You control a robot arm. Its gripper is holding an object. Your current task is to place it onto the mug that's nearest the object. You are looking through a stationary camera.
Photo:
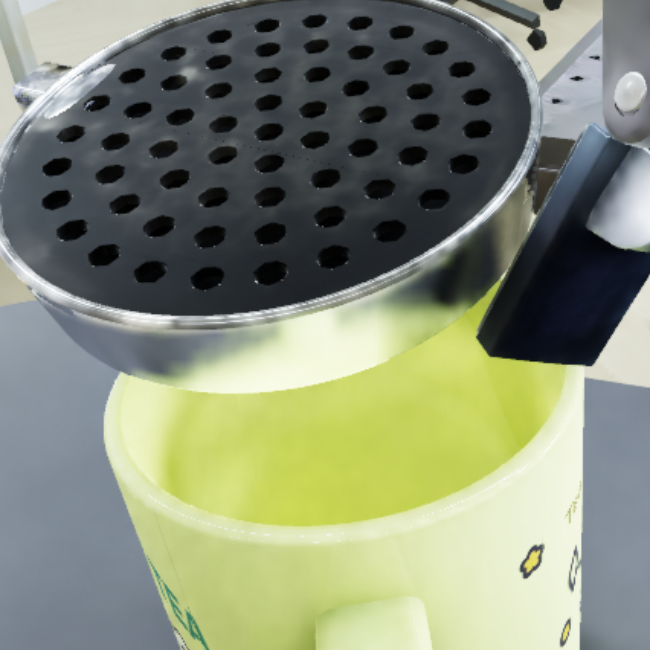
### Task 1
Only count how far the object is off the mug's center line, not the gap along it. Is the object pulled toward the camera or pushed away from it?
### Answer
pushed

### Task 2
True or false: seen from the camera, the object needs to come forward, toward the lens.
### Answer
True

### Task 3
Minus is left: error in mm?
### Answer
-4.7 mm

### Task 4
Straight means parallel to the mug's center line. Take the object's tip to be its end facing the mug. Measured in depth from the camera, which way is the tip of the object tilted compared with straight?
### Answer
Away from the camera

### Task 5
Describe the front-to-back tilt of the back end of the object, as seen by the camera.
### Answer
Leaning toward the camera

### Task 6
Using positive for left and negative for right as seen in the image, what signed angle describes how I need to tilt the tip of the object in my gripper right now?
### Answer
4°

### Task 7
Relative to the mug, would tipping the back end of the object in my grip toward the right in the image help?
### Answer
Yes

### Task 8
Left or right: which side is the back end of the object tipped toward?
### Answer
Left
